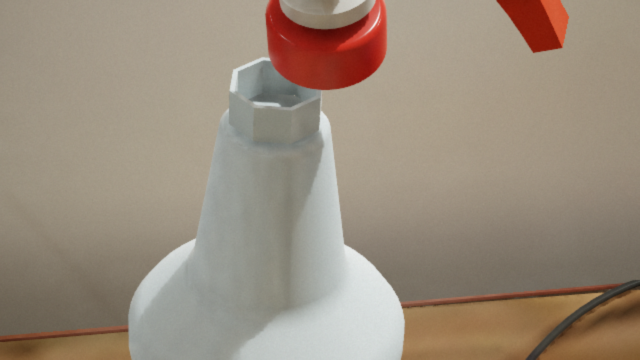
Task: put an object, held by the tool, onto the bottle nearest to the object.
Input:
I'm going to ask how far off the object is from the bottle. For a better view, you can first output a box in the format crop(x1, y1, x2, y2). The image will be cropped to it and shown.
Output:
crop(140, 0, 480, 340)
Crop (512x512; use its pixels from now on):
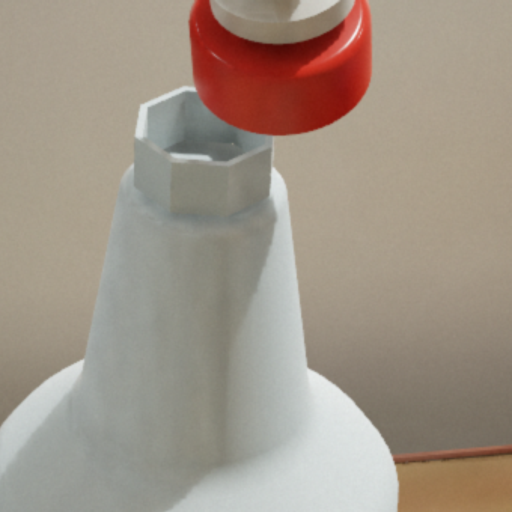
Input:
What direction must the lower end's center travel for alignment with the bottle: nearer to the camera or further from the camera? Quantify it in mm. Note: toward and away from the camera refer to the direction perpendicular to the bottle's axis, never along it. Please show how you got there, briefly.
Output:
Lower end at (282,69), bottle at (205,125)
Gap along the axis ≈ 15.6 mm
Pushed straight on, it lands at (278,139)
Its miss has a component of 10.5 px nearer to the camera
Scale that way ≈ 2.99 px/mm
Offset = 10.5 / 2.99 = 3.5 mm
So: 3.5 mm further
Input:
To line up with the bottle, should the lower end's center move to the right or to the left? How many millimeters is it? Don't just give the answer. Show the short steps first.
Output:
Lower end at (282,69), bottle at (205,125)
Gap along the axis ≈ 15.6 mm
Pushed straight on, it lands at (278,139)
Its miss has a component of 73.3 px to the right
Scale that way ≈ 5.35 px/mm
Offset = 73.3 / 5.35 = 13.7 mm
So: 13.7 mm left
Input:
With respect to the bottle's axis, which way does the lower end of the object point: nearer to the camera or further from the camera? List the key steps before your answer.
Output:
Lower end at (282,69)
10 mm back along its center line: (280,31)
If it were straight, that would be at (285,23)
The difference has a component of 6.8 px nearer to the camera
At about 2.93 px/mm, that's 6.8 / 2.93 = 2.3 mm
Its top leans asin(2.3 / 10) = 13° that way, so its lower end points further from the camera
So: Further
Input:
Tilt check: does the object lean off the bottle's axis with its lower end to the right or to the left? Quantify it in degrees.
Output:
5° right
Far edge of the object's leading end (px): (283,5)
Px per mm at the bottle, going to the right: 5.3
